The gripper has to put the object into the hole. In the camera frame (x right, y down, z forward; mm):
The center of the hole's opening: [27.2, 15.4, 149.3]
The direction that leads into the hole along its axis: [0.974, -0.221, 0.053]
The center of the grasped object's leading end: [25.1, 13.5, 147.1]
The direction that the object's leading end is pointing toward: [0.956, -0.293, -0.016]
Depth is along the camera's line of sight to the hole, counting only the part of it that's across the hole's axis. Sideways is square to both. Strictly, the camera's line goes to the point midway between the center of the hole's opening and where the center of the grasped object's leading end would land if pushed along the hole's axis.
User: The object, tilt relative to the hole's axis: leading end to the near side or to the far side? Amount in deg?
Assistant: 4 degrees to the near side
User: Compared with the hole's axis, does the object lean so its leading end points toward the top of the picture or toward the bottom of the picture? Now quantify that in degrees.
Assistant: 4 degrees up
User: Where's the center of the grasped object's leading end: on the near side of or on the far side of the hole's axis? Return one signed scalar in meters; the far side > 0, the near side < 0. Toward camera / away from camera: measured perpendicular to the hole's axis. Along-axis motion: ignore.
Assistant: -0.002
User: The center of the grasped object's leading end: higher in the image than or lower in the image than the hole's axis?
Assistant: Higher
